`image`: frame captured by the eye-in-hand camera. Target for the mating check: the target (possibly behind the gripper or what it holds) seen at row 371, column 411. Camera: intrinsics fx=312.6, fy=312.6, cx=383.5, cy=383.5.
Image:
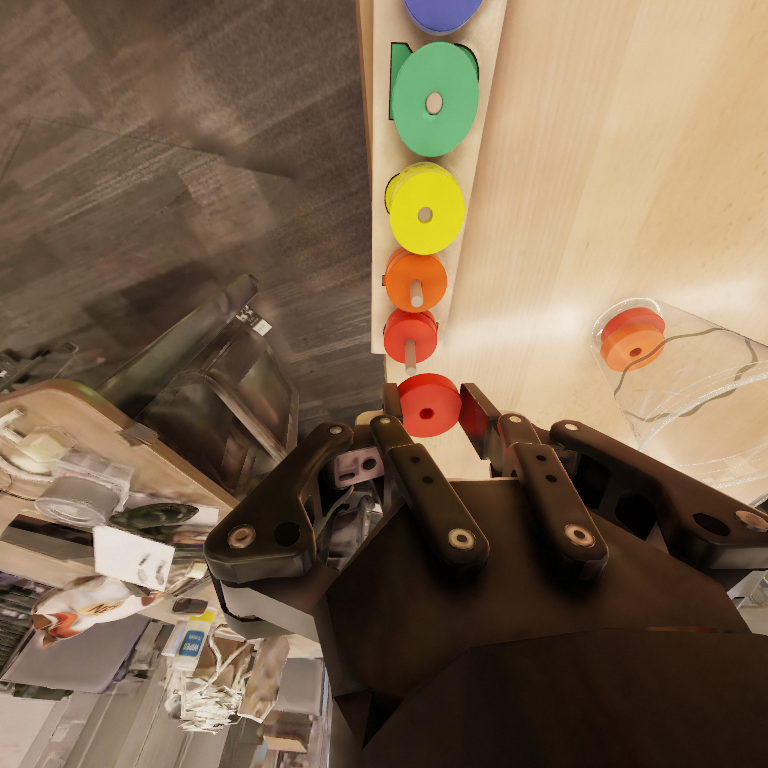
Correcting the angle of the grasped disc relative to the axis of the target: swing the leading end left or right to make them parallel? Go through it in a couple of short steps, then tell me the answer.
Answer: Leading end at (424, 400)
10 mm back along its center line: (427, 412)
If it were straight, that would be at (425, 414)
The difference has a component of 1.9 px right
At about 1.94 px/mm, that's 1.9 / 1.94 = 1.0 mm
Its back end leans asin(1.0 / 10) = 6° that way, so its leading end points left
So: right
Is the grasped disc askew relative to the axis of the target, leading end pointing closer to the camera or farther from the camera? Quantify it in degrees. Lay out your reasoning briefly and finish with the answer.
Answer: Leading end at (424, 400)
10 mm back along its center line: (427, 412)
If it were straight, that would be at (425, 414)
The difference has a component of 1.0 px closer to the camera
At about 1.33 px/mm, that's 1.0 / 1.33 = 0.8 mm
Its back end leans asin(0.8 / 10) = 5° that way, so its leading end points farther from the camera
So: farther, 5°
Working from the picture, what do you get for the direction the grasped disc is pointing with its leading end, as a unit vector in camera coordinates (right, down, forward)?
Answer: [-0.06, -0.59, 0.81]
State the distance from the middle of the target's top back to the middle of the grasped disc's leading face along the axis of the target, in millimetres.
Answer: 26.7 mm
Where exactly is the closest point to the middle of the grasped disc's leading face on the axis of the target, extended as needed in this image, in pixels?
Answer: (412, 402)
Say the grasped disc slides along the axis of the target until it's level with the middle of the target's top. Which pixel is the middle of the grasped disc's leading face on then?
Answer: (421, 369)
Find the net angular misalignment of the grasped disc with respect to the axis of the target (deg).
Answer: 7°
